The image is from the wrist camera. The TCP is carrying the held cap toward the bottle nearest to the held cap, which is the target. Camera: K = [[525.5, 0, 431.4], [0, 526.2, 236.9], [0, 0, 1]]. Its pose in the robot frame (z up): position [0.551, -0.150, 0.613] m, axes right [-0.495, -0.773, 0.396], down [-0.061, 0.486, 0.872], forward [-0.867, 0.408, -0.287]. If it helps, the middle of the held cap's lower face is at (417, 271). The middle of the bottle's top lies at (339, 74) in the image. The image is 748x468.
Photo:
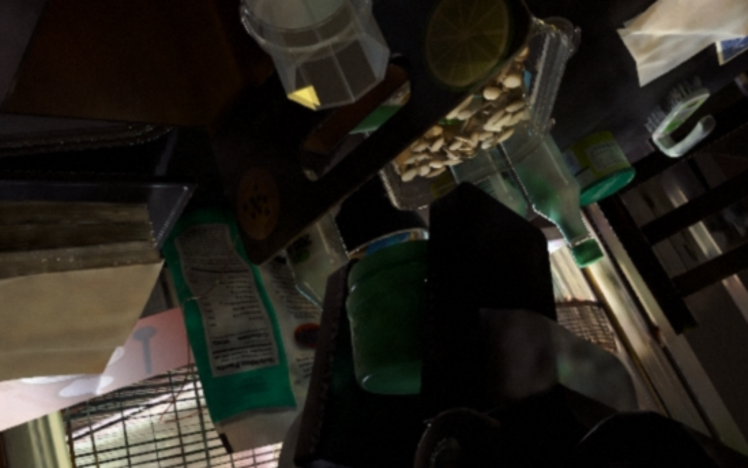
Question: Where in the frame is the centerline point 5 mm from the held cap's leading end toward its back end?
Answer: (421, 297)

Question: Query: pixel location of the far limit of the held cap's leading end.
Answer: (425, 296)

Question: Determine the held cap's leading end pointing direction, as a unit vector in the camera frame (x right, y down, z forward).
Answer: [-0.15, -0.87, 0.47]

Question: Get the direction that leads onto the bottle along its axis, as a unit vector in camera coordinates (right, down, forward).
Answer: [-0.40, -0.87, 0.29]

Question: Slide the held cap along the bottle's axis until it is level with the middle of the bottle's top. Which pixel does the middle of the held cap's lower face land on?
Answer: (342, 99)

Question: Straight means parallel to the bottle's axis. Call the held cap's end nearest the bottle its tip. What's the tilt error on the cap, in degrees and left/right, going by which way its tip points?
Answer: 13° right

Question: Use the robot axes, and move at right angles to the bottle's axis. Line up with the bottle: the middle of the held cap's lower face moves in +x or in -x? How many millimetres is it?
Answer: +x, 6.4 mm

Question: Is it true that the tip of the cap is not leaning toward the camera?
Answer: Yes

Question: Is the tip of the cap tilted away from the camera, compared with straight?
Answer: Yes

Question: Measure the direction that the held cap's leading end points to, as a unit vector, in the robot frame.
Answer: [-0.28, -0.12, -0.95]

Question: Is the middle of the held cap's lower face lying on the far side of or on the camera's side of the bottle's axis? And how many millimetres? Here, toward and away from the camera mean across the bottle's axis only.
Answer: Far side, 7.9 mm

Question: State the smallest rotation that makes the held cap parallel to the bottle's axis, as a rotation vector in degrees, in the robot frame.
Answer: [7, -16, 0]
